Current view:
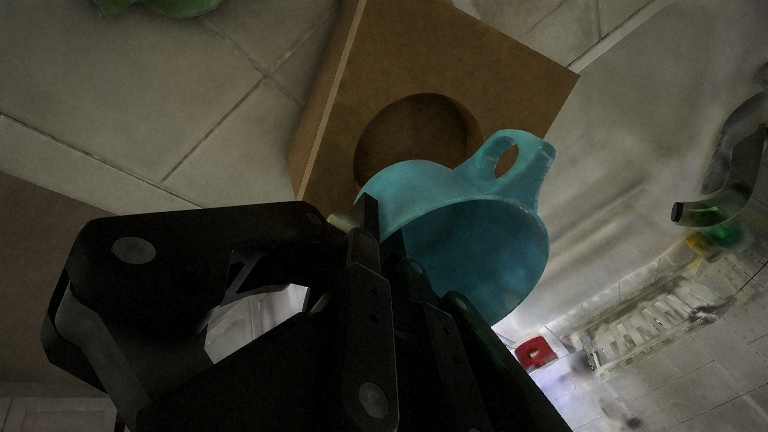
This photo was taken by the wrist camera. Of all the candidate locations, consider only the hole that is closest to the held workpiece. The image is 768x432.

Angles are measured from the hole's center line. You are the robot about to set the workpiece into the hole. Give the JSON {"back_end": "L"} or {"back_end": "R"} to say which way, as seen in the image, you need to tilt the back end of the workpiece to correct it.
{"back_end": "L"}

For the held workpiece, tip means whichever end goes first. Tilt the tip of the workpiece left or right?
Right

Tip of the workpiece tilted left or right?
Left

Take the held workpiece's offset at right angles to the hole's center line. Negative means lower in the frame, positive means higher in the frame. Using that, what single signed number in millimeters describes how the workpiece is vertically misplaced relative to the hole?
-24 mm

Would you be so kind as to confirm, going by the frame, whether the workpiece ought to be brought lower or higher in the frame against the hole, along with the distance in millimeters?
Higher, 24 mm

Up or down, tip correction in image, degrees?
Down 8°

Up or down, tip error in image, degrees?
Up 8°

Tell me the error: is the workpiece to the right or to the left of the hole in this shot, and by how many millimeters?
To the left, 10 millimeters

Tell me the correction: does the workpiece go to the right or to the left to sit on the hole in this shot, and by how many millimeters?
To the right, 10 millimeters
